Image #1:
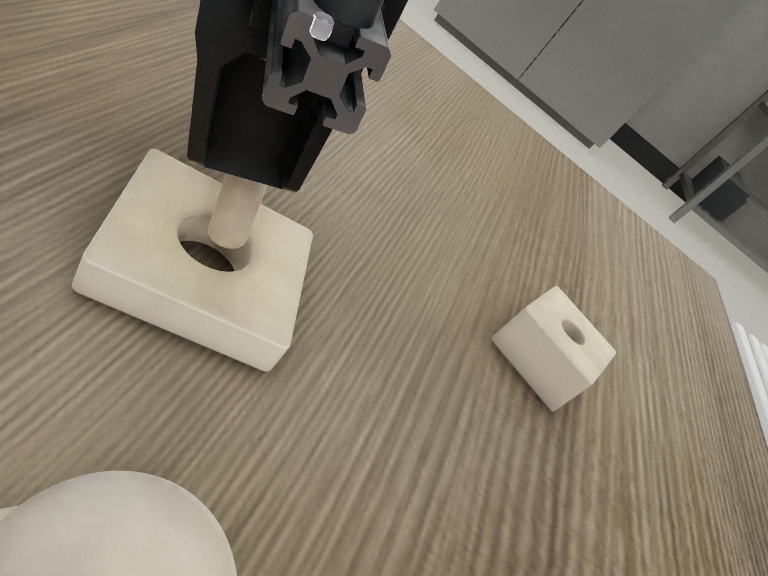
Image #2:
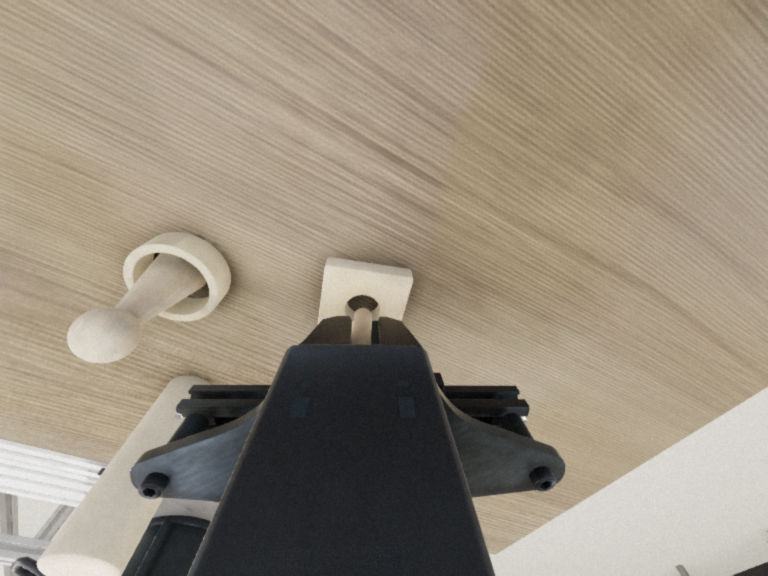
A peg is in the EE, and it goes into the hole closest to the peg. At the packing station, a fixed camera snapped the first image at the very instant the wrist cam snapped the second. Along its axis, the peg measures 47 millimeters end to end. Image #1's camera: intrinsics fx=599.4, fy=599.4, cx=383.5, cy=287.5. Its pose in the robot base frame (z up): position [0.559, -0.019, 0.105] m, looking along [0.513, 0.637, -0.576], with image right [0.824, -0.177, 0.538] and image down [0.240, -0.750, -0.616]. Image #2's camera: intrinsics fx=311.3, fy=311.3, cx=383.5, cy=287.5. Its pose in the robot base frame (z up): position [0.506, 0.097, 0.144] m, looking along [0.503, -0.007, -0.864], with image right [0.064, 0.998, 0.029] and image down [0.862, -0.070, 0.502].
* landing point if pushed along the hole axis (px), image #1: (223, 242)
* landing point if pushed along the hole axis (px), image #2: (362, 312)
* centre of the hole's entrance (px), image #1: (216, 240)
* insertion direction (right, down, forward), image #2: [-0.03, -0.50, 0.86]
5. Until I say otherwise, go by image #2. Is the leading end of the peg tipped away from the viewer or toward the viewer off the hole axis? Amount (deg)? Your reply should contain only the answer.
8 degrees away
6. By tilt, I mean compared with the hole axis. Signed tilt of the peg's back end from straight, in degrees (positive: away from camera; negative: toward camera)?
-8°
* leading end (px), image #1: (226, 236)
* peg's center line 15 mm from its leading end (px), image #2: (362, 329)
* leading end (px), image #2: (362, 315)
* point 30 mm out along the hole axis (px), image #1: (272, 142)
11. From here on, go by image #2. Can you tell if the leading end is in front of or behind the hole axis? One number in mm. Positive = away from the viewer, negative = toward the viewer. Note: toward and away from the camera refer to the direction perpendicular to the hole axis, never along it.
1.6
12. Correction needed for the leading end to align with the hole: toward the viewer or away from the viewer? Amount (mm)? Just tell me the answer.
1.6 mm toward
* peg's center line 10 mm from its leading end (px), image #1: (238, 203)
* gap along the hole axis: 2.0 mm
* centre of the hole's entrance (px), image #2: (362, 310)
